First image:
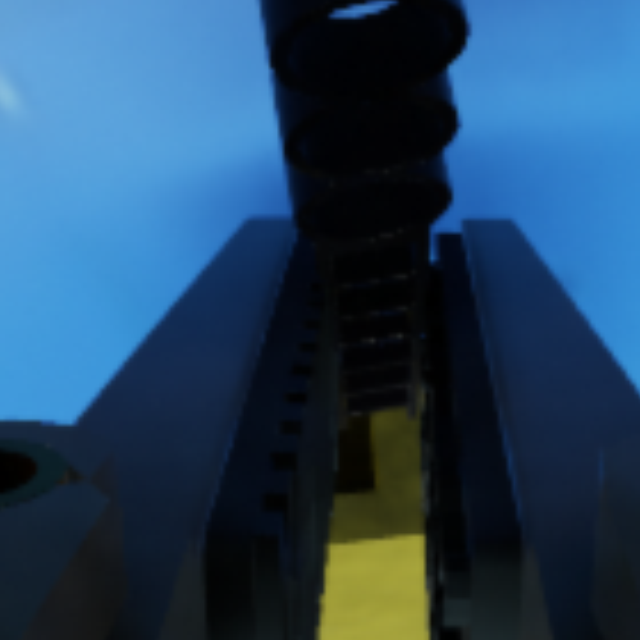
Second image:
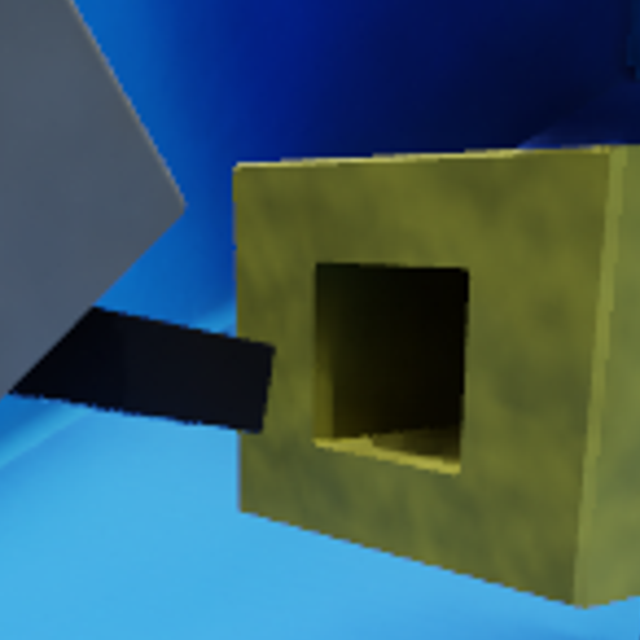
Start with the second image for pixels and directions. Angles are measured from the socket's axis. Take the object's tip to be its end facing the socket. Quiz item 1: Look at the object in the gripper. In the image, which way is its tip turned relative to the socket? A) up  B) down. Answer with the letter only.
B

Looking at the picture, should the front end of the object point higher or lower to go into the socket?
higher

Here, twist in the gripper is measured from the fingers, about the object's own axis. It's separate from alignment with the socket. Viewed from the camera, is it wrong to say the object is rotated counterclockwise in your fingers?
No

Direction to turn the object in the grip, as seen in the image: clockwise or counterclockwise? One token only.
clockwise

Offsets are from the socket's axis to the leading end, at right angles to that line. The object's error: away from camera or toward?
Away from the camera.

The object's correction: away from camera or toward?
Toward the camera.
